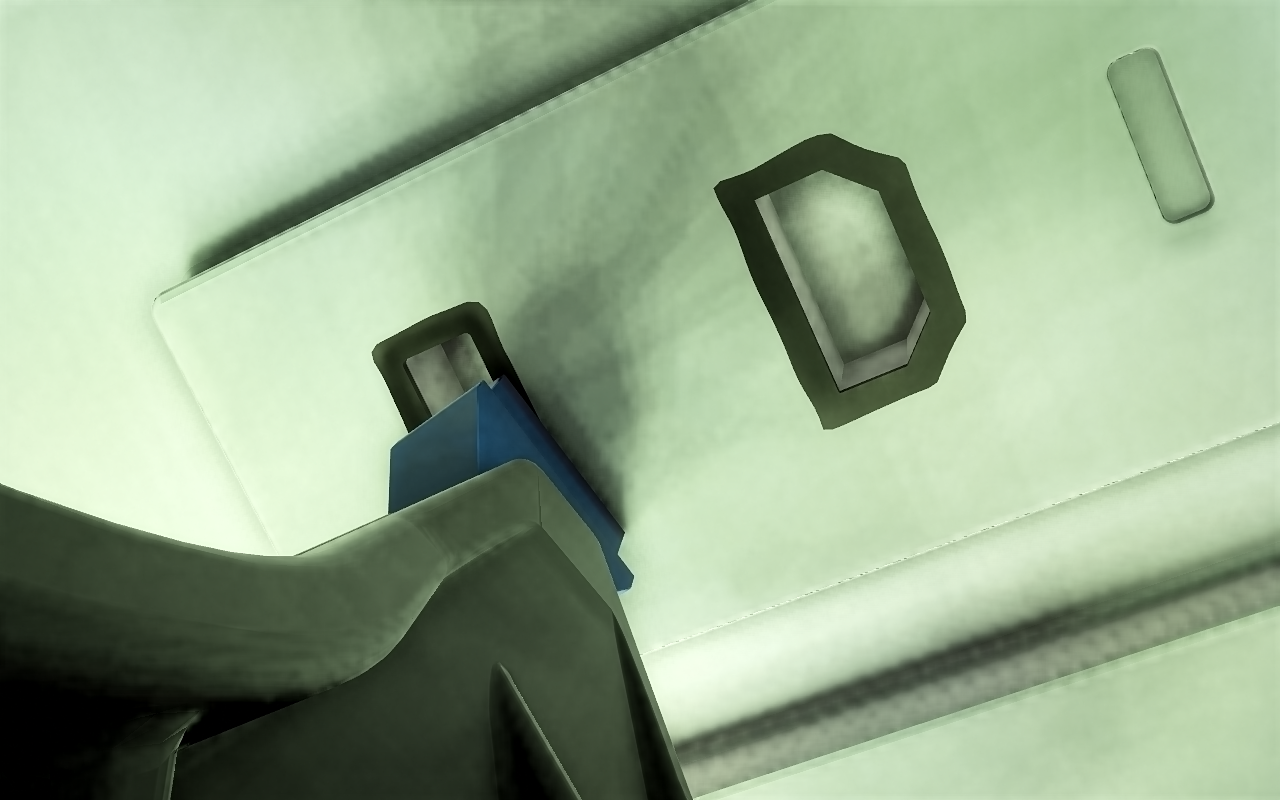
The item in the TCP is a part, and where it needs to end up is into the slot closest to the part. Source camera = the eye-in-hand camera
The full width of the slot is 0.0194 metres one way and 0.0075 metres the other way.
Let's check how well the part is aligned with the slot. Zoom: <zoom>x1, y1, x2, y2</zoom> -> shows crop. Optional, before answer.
<zoom>320, 240, 800, 720</zoom>
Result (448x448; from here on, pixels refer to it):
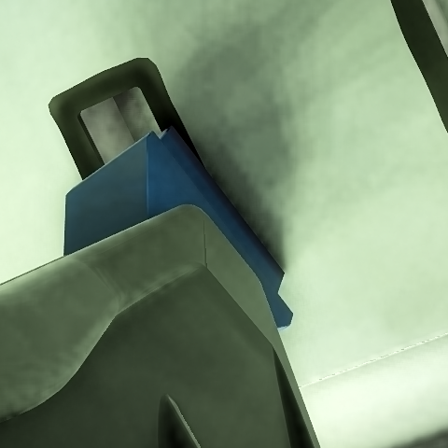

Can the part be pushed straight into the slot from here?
No. Tilt the part's tail end 4° left, pivoting on its leading end. Twist it 11° clockwise, as seen from its tail end. Move the part 6 mm left and 3 mm up in the image. Then push it straight in.

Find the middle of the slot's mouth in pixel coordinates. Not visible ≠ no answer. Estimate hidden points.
(150, 186)

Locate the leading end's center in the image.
(203, 218)

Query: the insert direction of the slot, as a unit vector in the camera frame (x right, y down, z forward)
[0.18, -0.25, 0.95]

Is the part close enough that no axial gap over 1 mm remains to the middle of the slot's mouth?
yes

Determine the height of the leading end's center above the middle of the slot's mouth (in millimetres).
1 mm

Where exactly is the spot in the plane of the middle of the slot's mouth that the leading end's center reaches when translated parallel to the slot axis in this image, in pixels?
(205, 215)

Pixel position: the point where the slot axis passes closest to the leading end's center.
(147, 189)
